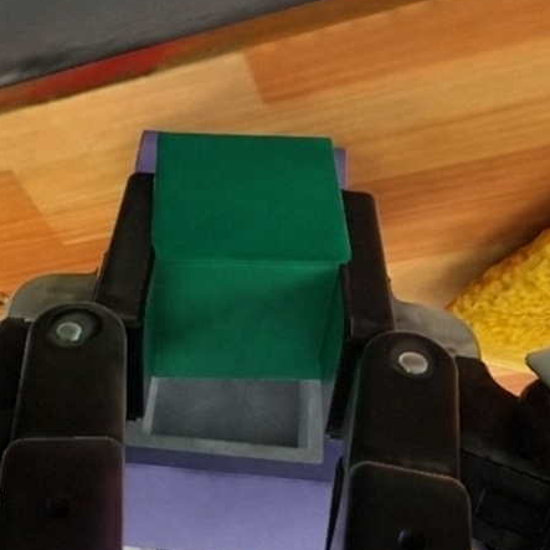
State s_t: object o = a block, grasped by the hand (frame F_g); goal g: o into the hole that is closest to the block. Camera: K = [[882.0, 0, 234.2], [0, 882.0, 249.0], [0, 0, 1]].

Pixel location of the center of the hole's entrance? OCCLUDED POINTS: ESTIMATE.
(230, 372)
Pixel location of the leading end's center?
(236, 313)
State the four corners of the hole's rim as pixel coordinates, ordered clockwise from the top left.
(162, 304), (310, 318), (307, 449), (141, 433)
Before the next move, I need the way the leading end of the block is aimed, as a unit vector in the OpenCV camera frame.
[-0.06, 0.70, 0.72]
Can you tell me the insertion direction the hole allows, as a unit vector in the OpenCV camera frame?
[-0.06, 0.68, 0.73]
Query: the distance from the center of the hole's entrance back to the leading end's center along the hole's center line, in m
0.0157
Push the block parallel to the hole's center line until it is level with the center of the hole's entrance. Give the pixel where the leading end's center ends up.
(231, 365)
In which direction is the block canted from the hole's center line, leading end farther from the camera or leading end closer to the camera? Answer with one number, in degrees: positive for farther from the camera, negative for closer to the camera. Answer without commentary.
-1.0
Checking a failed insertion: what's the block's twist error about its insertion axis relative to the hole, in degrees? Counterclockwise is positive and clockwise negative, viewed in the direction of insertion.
5.6°
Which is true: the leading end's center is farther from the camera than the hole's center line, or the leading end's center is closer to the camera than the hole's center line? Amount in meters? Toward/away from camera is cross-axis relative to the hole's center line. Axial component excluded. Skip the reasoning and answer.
0.0018 m farther
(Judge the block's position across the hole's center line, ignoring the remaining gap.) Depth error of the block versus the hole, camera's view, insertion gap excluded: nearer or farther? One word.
farther
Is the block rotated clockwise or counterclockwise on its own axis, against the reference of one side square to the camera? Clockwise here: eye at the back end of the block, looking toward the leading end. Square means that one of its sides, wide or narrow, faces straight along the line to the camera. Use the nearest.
Counterclockwise
